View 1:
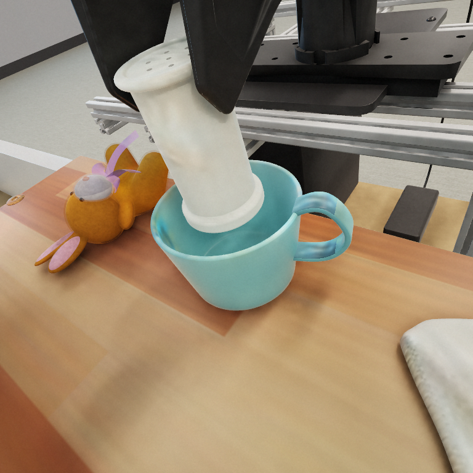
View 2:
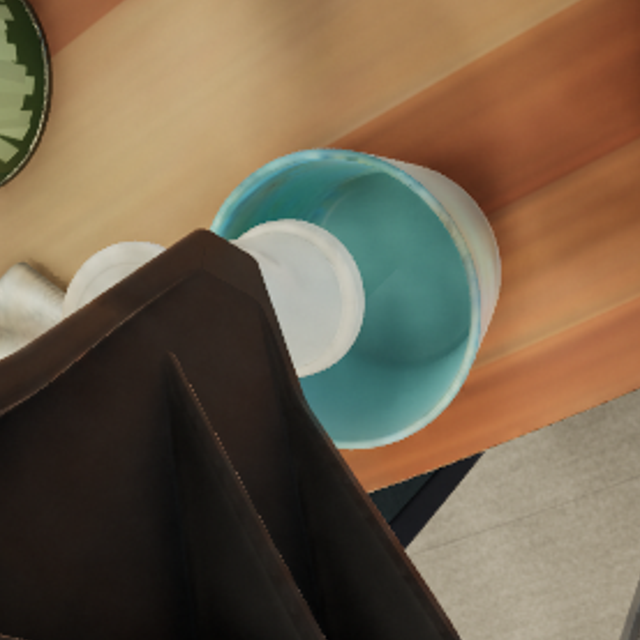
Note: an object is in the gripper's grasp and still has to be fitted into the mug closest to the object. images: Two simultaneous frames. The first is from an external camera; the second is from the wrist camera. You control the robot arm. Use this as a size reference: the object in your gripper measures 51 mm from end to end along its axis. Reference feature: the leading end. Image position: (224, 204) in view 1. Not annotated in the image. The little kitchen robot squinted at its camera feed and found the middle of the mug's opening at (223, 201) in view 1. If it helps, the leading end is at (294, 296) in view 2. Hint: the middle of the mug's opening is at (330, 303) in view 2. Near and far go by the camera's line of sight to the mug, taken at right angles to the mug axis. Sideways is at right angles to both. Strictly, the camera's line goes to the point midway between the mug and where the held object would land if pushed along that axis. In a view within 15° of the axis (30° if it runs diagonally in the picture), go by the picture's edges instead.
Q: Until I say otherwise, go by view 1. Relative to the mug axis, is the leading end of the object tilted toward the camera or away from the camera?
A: Away

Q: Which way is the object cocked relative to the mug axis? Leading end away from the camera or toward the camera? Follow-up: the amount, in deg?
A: Away, 2°
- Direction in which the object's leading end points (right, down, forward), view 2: [0.54, -0.13, 0.83]
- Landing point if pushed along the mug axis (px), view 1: (226, 210)
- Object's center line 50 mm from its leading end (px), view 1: (169, 59)

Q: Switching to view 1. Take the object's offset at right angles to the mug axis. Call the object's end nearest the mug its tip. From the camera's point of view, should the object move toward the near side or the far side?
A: Toward the far side.

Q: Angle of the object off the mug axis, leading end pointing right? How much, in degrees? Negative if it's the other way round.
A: 3

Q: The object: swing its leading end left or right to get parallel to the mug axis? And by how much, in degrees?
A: Left, 3°
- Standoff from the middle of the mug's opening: 3.2 mm
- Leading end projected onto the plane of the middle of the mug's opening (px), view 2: (301, 293)
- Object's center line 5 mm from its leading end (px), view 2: (282, 300)

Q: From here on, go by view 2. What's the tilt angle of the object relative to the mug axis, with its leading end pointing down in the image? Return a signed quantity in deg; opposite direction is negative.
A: 4

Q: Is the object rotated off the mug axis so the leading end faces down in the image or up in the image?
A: Down
